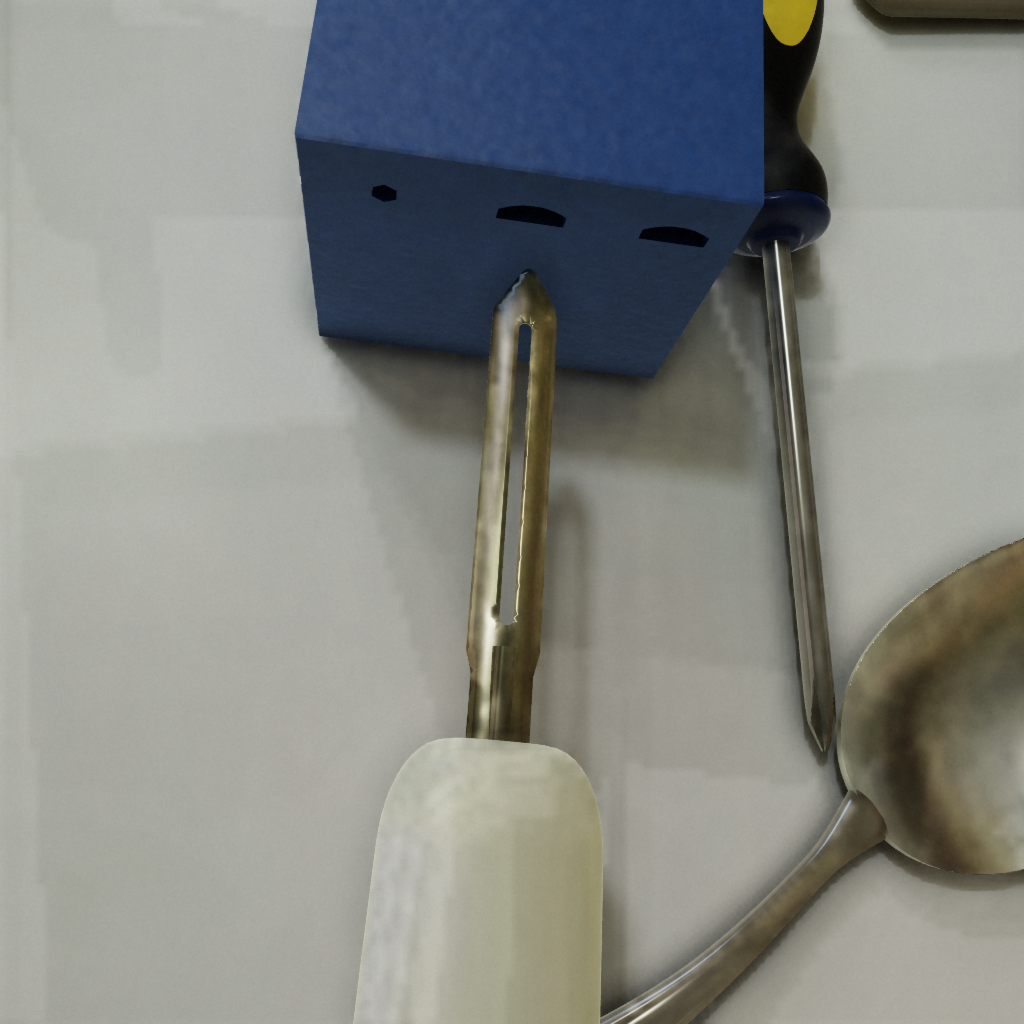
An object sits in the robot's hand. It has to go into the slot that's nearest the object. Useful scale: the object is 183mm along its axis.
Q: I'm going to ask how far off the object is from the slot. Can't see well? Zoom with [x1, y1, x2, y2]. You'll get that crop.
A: [330, 110, 690, 470]
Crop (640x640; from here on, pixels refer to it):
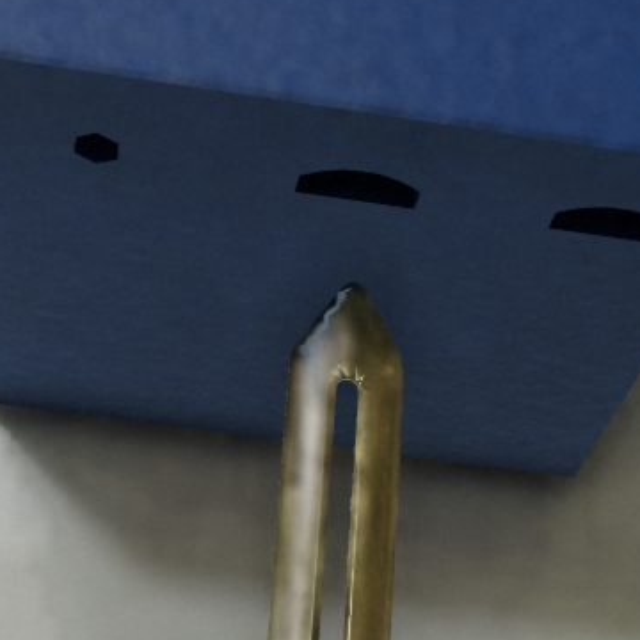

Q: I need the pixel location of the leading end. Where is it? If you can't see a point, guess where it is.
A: (354, 284)

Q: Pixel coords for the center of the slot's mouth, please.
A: (358, 186)

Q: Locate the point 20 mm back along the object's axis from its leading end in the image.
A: (338, 497)

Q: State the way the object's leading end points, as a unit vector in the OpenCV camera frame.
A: [0.07, -0.95, 0.31]

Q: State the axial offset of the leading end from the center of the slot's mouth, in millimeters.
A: 7.7

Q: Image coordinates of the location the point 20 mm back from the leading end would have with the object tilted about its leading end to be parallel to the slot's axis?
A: (338, 498)

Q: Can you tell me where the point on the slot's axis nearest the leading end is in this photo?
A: (352, 265)

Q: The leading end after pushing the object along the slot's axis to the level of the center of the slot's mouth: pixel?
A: (360, 205)

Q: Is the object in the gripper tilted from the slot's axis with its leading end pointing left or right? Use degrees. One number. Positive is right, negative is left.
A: 0

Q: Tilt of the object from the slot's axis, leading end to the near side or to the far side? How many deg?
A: 0°
